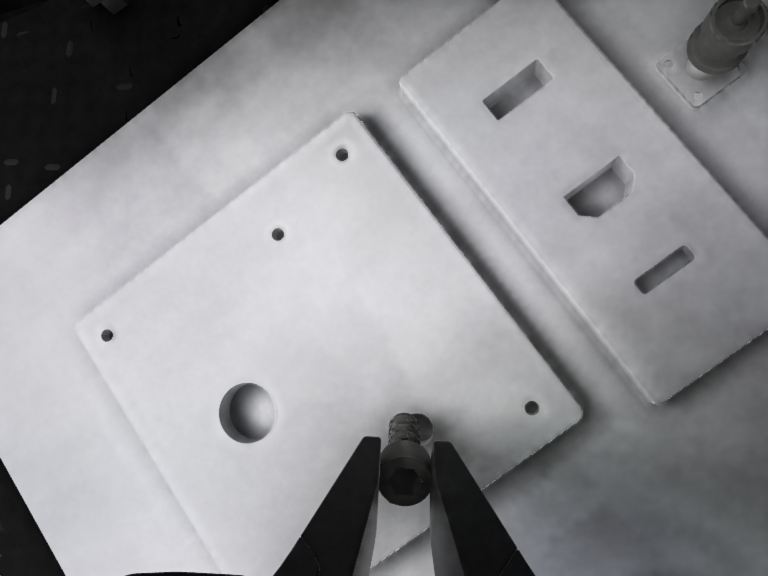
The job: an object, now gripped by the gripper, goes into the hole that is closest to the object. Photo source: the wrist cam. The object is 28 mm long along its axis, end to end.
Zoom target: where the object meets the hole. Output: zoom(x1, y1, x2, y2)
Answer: zoom(340, 370, 460, 490)
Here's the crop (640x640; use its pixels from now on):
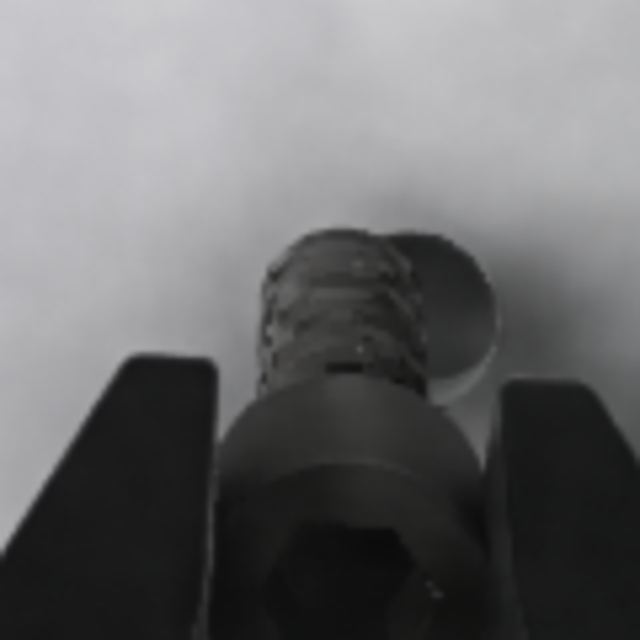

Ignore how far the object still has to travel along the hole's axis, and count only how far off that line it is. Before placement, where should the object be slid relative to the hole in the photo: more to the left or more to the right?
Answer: It should be slid more to the right.

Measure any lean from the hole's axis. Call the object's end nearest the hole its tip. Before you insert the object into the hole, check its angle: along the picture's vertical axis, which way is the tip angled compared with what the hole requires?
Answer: Up

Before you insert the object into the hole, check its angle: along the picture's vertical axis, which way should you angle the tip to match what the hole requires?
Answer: Down

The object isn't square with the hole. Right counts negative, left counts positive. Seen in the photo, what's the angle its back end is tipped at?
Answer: -8°

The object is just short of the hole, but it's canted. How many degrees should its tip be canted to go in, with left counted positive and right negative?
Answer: -8°

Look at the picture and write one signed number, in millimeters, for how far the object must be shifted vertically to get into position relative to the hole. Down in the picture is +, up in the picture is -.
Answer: +2 mm
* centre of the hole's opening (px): (411, 319)
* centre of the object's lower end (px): (340, 296)
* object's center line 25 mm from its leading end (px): (346, 556)
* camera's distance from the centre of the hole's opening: 17.0 cm
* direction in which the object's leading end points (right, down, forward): [0.02, -0.23, 0.97]

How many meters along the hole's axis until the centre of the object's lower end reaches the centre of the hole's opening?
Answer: Can't tell exactly from nearly end-on: about 0.000 to 0.018 m. A side view would settle it.
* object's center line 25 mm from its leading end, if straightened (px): (265, 370)
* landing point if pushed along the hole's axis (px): (349, 286)
